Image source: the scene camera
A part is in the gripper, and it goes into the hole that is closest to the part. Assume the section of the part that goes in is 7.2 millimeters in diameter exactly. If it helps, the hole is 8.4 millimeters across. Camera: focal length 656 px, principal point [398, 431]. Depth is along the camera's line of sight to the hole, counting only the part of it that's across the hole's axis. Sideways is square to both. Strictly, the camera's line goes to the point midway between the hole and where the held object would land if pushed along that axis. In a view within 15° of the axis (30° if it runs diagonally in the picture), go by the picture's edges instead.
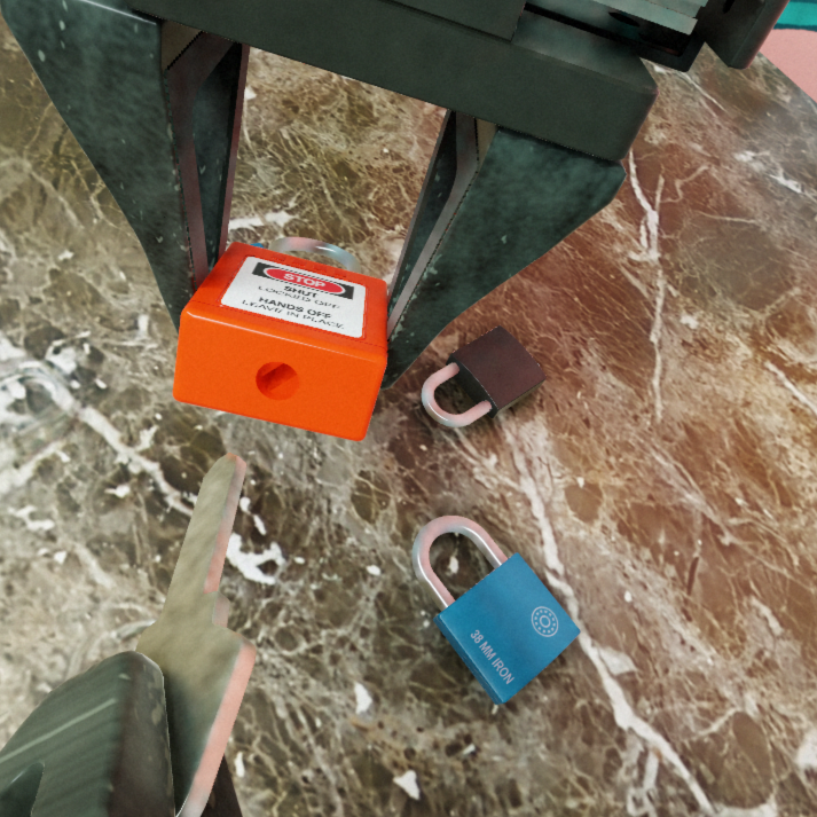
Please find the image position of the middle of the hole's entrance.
[277, 381]
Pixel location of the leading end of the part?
[228, 459]
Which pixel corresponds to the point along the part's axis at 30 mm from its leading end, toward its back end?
[185, 618]
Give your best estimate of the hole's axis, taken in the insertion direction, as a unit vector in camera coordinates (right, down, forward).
[-0.02, -0.53, 0.85]
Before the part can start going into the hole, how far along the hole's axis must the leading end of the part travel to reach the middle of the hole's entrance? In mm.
28.3 mm
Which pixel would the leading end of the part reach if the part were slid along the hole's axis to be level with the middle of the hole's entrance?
[258, 376]
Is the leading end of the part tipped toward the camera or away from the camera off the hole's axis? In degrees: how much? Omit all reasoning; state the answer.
toward, 3.6°
